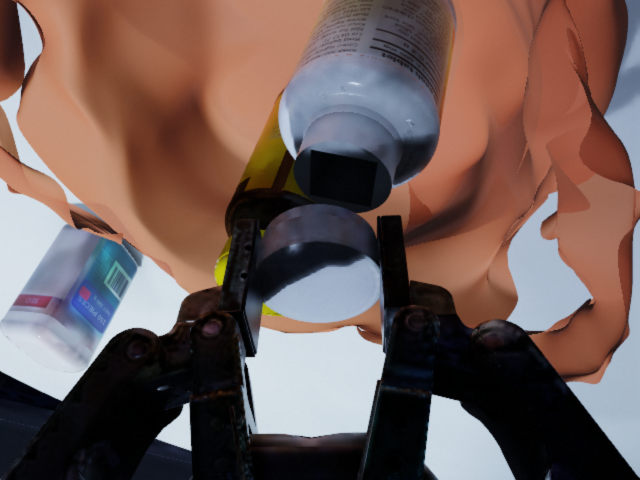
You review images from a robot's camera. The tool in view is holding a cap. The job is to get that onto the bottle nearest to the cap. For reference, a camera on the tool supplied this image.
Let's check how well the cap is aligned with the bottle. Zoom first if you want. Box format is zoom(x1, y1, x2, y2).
zoom(200, 80, 440, 320)
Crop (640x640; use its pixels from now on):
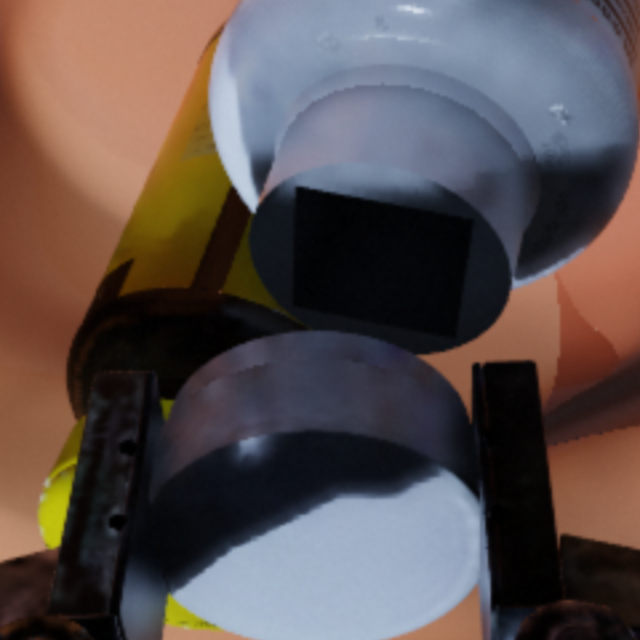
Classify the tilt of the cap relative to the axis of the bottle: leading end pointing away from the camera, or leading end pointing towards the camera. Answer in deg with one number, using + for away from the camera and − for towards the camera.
7
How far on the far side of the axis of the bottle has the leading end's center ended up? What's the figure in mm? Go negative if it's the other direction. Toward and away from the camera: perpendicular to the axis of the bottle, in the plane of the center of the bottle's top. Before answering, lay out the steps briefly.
Leading end at (319,441), bottle at (378,265)
Gap along the axis ≈ 17.6 mm
Pushed straight on, it lands at (351,334)
Its miss has a component of 73.0 px away from the camera
Scale that way ≈ 5.4 px/mm
Offset = 73.0 / 5.4 = 13.5 mm
Answer: 13.5
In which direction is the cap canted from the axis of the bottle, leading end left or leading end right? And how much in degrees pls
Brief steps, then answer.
Leading end at (319,441)
10 mm back along its center line: (317,505)
If it were straight, that would be at (298,507)
The difference has a component of 17.3 px right
At about 8.62 px/mm, that's 17.3 / 8.62 = 2.0 mm
Its rear end leans asin(2.0 / 10) = 12° that way, so its leading end points left
Answer: 12° left
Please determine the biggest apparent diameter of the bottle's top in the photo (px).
269
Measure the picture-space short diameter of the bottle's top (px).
184
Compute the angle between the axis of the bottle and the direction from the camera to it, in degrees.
47
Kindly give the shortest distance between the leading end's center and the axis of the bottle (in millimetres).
13.5
